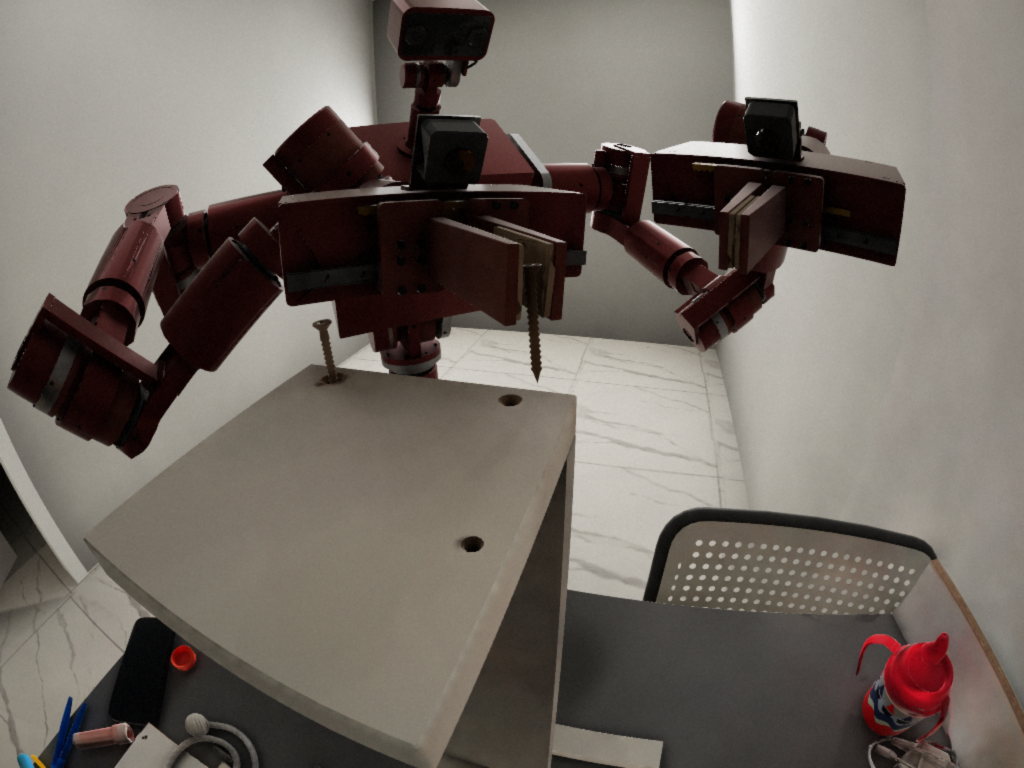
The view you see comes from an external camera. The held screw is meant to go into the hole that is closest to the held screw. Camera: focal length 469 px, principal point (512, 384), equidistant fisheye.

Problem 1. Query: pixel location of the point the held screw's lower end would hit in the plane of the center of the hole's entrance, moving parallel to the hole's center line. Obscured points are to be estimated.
(537, 397)

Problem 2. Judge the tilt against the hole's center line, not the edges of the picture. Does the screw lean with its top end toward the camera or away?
away

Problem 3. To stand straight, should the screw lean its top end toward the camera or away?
toward

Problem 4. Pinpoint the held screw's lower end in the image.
(537, 383)

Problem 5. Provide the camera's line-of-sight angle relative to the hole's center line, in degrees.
61°

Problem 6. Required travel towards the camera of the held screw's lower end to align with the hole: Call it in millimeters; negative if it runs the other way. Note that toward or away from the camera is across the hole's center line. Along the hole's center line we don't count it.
1.0

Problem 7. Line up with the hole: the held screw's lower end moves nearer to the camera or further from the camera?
Nearer

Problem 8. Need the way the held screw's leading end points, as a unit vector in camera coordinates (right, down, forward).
[0.08, 0.93, 0.35]

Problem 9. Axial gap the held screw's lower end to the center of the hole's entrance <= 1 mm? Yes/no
No

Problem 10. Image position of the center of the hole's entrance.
(510, 400)

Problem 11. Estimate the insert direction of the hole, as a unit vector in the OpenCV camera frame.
[0.04, 0.89, 0.45]

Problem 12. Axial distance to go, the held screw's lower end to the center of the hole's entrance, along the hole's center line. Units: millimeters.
5.1 mm
